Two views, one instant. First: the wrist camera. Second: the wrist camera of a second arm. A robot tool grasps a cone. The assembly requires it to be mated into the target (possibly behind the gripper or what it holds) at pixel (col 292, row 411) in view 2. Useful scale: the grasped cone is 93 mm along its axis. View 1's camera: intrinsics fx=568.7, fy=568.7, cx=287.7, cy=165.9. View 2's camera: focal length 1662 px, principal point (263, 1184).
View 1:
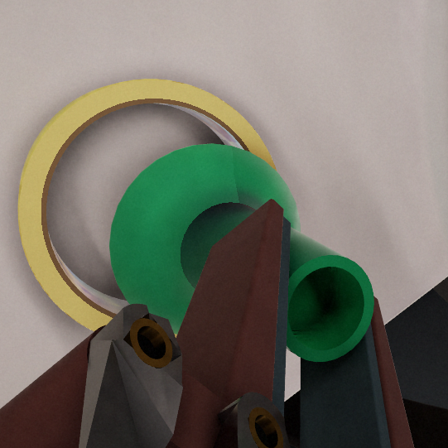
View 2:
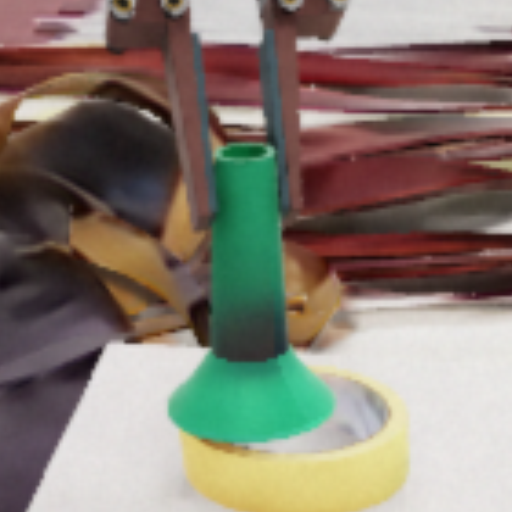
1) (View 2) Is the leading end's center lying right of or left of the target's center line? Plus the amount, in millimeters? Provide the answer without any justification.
left, 17.2 mm
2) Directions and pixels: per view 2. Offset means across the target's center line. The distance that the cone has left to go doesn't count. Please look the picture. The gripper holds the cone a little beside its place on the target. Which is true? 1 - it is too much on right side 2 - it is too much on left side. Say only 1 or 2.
2
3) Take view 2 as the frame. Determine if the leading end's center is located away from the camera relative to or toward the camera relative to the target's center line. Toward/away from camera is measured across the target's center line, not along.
toward
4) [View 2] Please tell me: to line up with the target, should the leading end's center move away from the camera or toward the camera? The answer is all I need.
away
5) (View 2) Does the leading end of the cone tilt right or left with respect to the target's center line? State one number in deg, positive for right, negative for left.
+2
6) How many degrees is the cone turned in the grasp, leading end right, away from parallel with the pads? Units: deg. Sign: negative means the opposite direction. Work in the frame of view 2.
+1
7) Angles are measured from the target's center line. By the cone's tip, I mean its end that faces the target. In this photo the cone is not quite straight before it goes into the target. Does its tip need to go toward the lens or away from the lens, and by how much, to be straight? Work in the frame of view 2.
Away from the lens, 2°
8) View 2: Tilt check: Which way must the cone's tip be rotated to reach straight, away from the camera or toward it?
The tip must be rotated 2° away from the camera.
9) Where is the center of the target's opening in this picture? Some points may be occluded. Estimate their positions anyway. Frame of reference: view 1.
(164, 211)
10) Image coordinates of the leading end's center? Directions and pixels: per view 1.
(209, 239)
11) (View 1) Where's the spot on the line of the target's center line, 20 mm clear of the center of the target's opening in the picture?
(176, 216)
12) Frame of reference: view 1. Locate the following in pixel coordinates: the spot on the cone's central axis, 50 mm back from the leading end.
(255, 270)
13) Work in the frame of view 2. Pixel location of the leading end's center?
(251, 407)
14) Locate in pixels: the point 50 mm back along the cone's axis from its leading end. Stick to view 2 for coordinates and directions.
(246, 276)
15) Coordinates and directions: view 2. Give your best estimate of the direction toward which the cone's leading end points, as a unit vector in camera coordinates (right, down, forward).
[0.03, 0.69, 0.73]
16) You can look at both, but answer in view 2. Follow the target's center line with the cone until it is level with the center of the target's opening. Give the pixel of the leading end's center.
(251, 418)
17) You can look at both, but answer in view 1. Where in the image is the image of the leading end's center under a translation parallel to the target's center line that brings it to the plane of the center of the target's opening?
(206, 238)
